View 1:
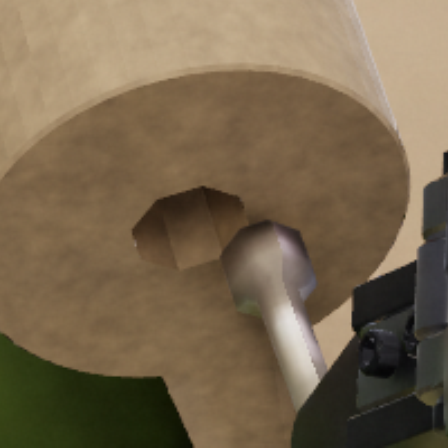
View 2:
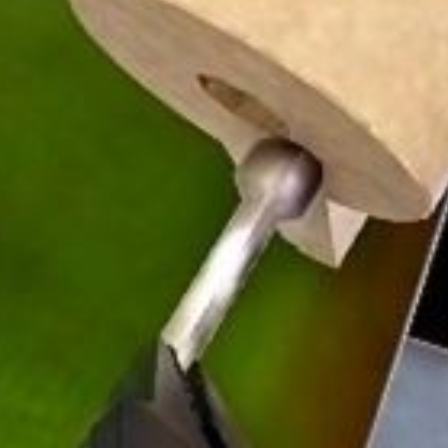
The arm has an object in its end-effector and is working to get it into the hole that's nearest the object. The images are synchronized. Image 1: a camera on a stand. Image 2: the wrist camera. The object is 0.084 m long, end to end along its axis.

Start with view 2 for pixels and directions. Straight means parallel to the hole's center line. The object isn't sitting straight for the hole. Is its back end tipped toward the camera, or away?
Toward
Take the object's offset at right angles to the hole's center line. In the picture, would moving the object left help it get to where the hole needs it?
Yes
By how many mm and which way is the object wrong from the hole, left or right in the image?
9.0 mm right
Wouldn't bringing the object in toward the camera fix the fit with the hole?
Yes
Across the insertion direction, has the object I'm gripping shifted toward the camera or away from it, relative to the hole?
It has shifted away from the camera.
